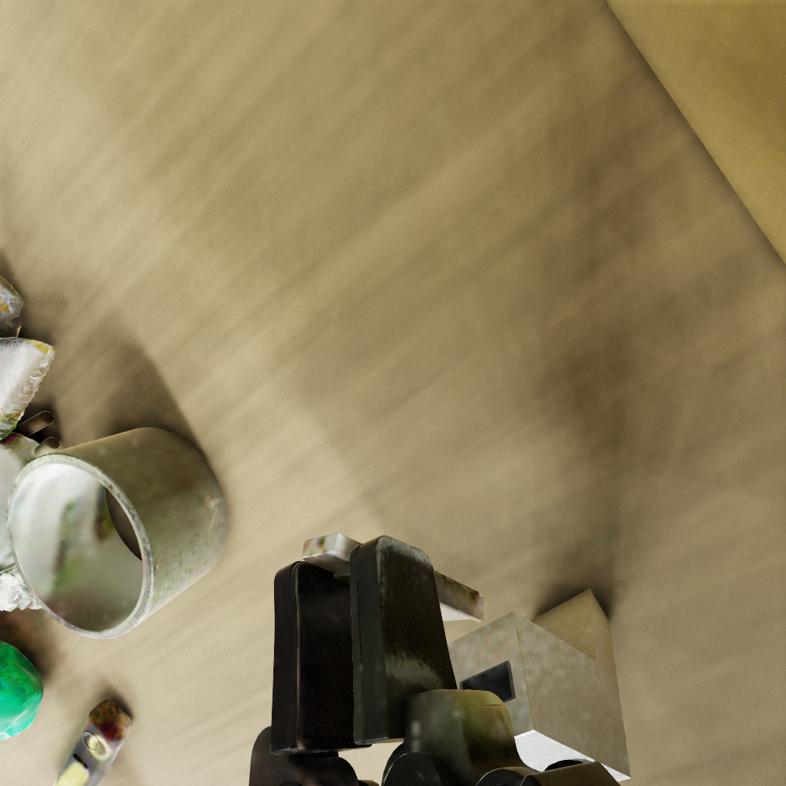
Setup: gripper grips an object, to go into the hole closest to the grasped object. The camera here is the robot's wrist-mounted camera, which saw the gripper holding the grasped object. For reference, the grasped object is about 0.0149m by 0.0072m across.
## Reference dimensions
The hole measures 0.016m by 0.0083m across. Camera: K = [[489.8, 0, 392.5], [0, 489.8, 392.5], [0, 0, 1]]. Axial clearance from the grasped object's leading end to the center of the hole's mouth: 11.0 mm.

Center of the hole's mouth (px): (485, 689)
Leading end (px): (461, 609)
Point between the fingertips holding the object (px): (352, 554)
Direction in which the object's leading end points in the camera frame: [0.67, 0.50, 0.55]
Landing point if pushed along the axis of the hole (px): (487, 625)
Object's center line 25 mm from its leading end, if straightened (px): (396, 571)
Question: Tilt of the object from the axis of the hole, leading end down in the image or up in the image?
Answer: Up
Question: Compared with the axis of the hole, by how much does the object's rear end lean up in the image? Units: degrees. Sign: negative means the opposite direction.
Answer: -5
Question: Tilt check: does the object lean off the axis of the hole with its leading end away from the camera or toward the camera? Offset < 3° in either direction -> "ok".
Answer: Away
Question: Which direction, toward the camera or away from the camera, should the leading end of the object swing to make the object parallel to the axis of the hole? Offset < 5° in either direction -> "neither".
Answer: Toward
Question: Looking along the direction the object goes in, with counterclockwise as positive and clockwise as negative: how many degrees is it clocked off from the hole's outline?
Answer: -16°
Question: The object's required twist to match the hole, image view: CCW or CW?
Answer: CCW
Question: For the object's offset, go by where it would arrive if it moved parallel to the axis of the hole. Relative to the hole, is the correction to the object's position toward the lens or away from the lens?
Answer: Toward the lens
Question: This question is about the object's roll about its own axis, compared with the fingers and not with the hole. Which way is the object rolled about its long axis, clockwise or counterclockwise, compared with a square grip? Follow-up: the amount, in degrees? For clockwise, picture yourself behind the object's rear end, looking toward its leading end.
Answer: 15° clockwise
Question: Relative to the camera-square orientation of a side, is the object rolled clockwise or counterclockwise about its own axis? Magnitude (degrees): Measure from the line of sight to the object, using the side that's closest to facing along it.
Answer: 22° counterclockwise
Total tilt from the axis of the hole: 11°
